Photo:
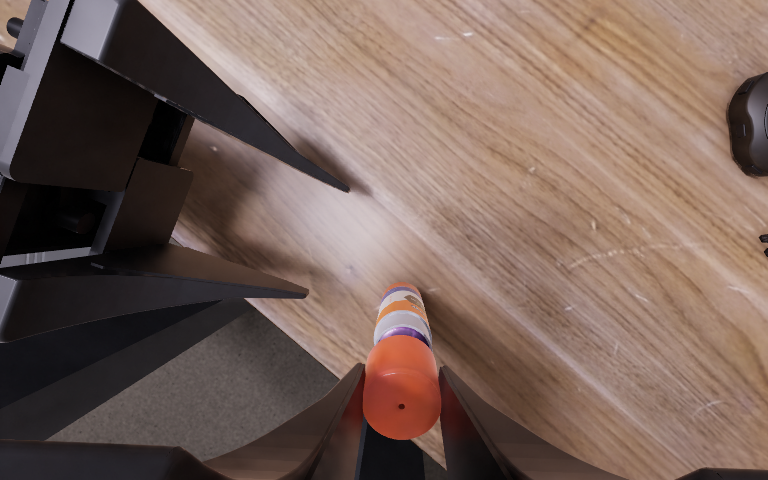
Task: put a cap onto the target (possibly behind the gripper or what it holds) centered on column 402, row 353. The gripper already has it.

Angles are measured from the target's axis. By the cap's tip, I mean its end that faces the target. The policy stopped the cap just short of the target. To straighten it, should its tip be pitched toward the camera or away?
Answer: Its tip should be pitched away from the camera.

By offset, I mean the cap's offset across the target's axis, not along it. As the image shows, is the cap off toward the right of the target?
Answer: No

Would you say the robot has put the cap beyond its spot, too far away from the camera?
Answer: Yes

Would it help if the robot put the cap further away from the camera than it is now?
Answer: No
